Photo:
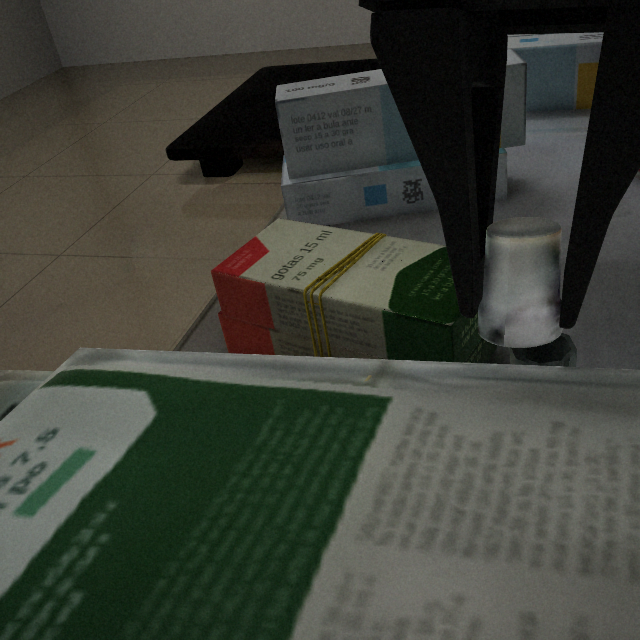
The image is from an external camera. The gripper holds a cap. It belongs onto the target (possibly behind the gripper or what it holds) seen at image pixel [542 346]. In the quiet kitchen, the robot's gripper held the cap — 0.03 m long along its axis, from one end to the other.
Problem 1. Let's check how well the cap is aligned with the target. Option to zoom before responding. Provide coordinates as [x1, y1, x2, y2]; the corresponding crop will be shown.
[410, 160, 630, 380]
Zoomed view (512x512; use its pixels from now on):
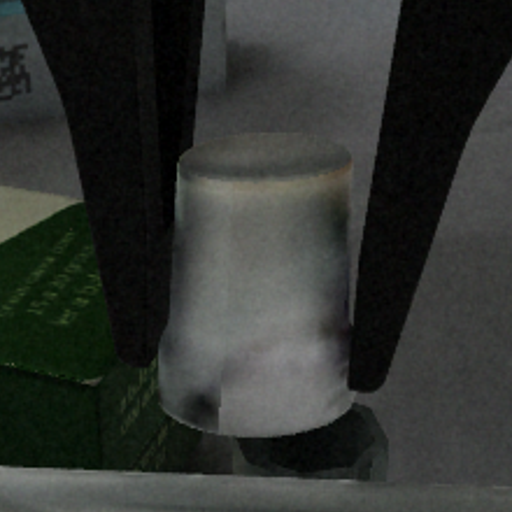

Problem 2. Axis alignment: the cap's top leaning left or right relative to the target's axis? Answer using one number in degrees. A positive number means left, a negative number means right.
-1
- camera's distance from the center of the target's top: 19.9 cm

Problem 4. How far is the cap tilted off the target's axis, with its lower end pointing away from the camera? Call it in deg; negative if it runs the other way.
-10
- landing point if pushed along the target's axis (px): (254, 432)
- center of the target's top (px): (309, 433)
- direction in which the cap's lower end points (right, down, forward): [0.08, 0.90, 0.42]
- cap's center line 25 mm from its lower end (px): (263, 195)
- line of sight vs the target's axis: 53 deg
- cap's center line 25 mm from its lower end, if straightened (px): (257, 212)
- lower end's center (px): (255, 399)

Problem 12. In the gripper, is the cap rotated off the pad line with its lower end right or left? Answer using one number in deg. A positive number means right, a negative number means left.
2
